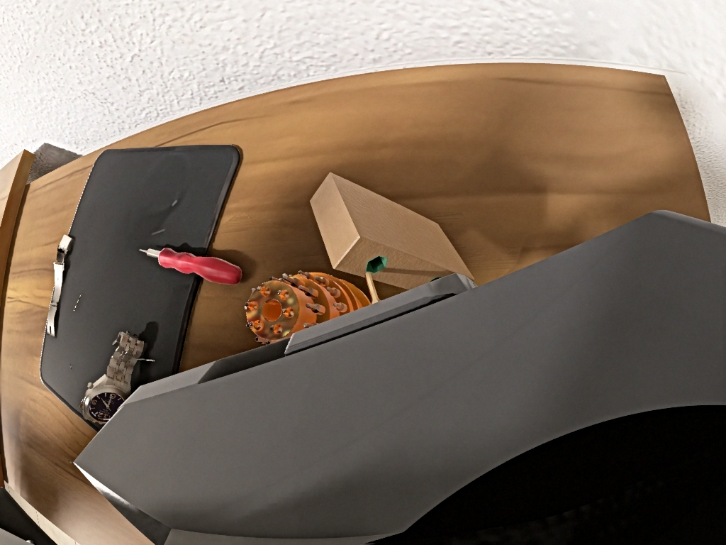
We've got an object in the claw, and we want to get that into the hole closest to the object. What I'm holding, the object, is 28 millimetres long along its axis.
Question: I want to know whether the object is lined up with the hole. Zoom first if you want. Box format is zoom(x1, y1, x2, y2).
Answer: zoom(330, 240, 430, 340)
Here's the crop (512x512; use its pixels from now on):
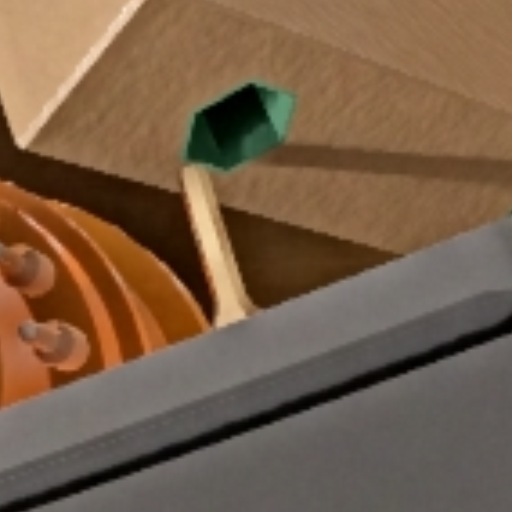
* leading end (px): [189, 165]
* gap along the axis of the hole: 1.4 mm
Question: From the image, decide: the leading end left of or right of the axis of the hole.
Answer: left
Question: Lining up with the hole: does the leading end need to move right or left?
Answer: right
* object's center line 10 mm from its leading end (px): [233, 310]
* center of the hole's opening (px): [239, 127]
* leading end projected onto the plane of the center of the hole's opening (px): [182, 149]
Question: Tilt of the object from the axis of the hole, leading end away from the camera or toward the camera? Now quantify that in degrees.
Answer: toward, 20.3°
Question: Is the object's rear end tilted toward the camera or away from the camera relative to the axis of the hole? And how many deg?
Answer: away, 20.3°
